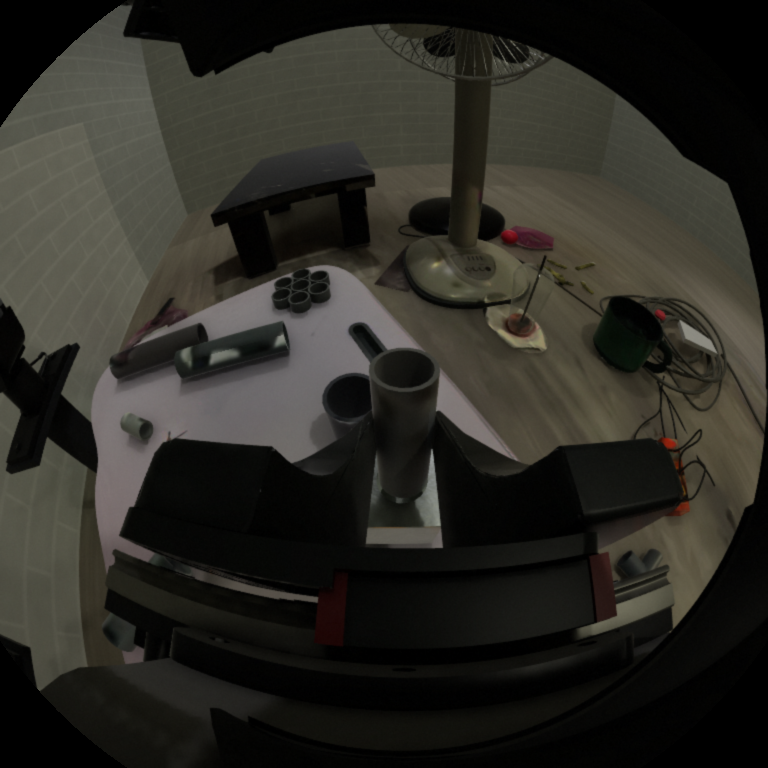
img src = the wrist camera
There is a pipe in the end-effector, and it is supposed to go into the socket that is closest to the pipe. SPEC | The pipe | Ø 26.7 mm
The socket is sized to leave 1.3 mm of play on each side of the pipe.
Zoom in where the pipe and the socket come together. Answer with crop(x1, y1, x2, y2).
crop(280, 320, 500, 540)
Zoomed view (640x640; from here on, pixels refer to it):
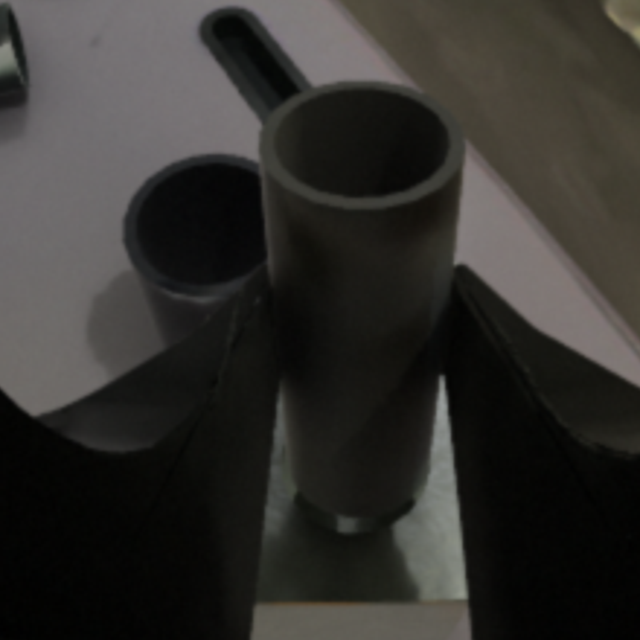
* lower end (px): (358, 456)
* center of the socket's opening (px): (355, 462)
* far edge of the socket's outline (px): (357, 394)
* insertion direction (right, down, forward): [0.04, 0.61, 0.79]
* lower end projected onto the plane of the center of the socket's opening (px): (358, 469)
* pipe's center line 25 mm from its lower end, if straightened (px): (360, 402)

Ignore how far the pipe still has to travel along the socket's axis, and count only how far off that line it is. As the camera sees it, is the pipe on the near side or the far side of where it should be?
the near side

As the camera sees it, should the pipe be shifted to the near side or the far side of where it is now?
the far side

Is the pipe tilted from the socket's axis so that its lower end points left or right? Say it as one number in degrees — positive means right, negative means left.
0

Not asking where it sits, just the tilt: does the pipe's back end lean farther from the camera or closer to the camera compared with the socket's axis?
farther
